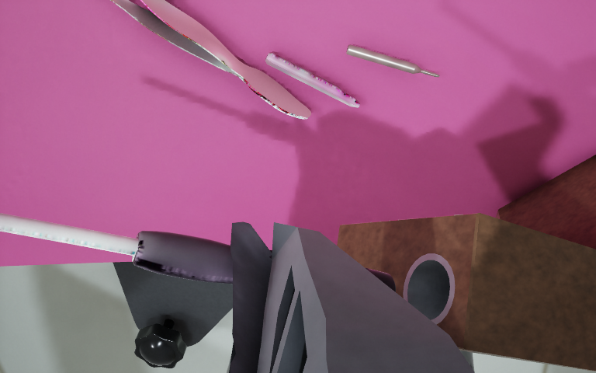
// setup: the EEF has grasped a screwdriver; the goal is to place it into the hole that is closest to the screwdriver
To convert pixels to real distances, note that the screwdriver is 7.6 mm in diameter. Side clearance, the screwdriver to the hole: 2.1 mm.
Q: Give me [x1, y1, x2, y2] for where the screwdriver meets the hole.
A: [350, 230, 480, 360]
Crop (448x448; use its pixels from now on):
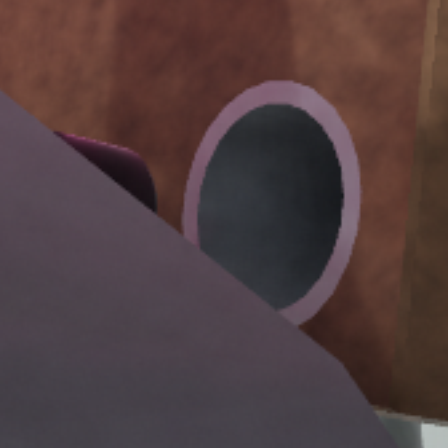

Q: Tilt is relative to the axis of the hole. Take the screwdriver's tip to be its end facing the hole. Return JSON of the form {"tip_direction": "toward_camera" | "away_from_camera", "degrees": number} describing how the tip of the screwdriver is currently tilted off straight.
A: {"tip_direction": "toward_camera", "degrees": 5.7}

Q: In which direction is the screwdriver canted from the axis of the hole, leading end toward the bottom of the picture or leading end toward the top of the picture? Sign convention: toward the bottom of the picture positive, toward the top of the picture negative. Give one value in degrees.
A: -1.2

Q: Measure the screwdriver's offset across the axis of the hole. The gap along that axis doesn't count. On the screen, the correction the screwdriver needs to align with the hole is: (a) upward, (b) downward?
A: (a) upward

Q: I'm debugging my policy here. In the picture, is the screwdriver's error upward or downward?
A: Downward

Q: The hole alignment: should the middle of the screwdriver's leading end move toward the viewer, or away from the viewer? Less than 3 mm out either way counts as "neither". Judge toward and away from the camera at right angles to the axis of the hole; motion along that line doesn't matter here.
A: neither

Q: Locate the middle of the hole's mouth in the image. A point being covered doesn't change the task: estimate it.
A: (268, 206)

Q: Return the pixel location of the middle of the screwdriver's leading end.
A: (125, 215)

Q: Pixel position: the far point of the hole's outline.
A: (198, 192)

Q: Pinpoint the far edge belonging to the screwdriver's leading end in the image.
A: (90, 207)

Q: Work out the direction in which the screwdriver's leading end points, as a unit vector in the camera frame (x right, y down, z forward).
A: [0.89, 0.22, 0.41]

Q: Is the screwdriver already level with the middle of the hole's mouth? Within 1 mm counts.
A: No

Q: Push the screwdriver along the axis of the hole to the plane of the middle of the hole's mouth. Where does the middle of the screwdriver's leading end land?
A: (264, 244)
